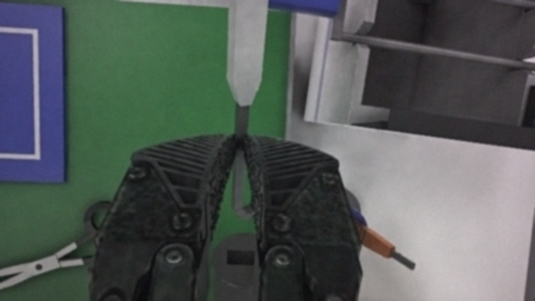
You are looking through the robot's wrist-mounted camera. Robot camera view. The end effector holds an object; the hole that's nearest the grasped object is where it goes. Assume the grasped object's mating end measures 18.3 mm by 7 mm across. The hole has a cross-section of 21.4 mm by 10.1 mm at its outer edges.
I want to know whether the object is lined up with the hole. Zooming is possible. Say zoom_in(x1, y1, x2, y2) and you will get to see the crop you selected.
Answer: zoom_in(150, 101, 350, 301)
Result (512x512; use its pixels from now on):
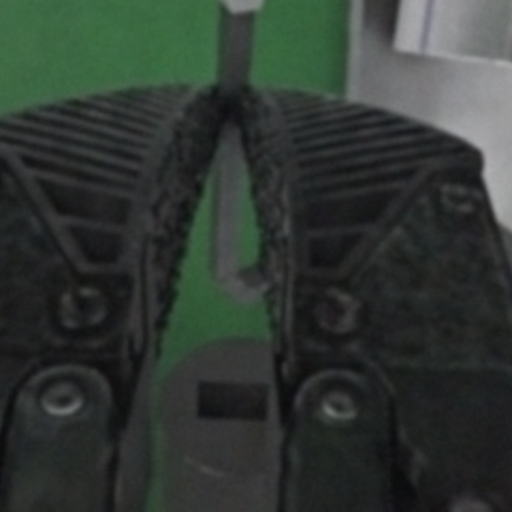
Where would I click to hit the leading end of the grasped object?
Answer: [251, 290]
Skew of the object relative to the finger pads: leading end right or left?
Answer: left
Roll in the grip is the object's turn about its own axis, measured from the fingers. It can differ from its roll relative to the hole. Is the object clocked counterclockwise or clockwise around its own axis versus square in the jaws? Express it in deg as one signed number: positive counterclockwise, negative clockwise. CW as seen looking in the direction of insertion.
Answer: 26
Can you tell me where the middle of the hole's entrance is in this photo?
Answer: [242, 401]
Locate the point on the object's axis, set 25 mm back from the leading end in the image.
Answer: [259, 199]
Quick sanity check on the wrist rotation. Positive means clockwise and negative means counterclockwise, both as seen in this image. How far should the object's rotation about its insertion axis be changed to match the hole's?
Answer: 26°
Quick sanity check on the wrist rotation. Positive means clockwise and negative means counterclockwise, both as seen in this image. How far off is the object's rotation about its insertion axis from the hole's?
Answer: -26°
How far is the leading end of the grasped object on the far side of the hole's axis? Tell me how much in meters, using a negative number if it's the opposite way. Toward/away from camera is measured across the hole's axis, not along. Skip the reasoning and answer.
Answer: 0.004
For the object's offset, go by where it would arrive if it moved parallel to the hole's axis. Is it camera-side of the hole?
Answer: No.
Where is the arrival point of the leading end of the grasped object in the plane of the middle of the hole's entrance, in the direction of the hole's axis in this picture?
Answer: [242, 387]
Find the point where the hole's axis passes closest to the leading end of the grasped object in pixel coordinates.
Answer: [252, 303]
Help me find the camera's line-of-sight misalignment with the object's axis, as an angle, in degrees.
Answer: 44
